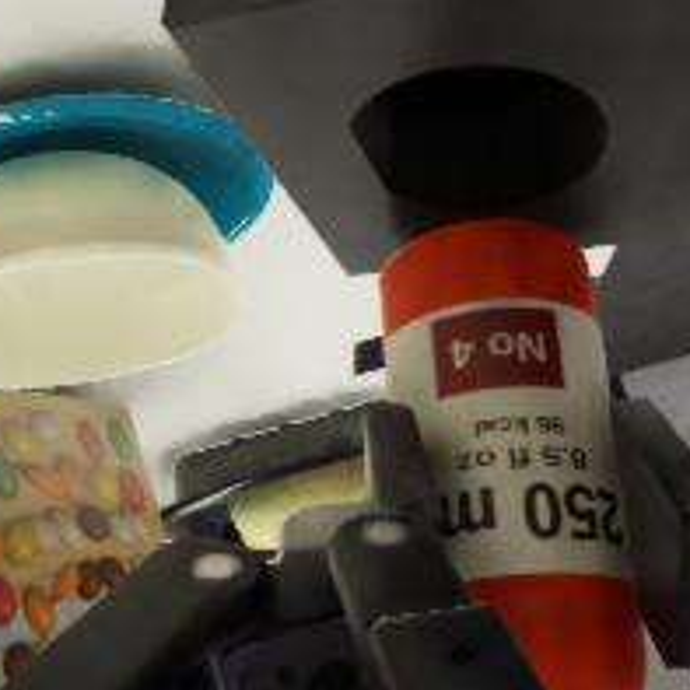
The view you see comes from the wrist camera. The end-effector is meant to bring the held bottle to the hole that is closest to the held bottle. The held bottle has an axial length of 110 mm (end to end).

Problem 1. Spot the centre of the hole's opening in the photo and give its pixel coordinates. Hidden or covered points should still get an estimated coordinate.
x=474, y=144
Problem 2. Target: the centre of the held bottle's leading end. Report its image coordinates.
x=478, y=264
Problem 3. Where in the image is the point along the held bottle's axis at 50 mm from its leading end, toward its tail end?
x=516, y=579
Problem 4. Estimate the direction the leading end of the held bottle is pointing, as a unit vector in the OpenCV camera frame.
[-0.04, -0.92, 0.40]
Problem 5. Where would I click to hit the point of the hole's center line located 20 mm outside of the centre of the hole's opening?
x=473, y=273
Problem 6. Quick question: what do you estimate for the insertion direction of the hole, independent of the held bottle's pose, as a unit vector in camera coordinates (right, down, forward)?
[0.07, -0.93, 0.36]
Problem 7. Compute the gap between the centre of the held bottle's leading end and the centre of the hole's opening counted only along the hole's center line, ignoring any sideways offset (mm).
6 mm
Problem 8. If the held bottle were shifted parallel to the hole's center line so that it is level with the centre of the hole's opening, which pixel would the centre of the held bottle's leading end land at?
x=479, y=229
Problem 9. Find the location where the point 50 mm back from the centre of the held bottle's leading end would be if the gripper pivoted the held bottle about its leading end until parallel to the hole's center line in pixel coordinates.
x=476, y=581
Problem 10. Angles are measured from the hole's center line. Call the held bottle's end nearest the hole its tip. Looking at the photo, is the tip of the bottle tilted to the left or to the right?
To the left.
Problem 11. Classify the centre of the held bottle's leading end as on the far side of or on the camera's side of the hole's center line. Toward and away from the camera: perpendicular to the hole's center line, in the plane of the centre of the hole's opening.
far side
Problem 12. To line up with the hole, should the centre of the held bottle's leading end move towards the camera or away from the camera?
towards
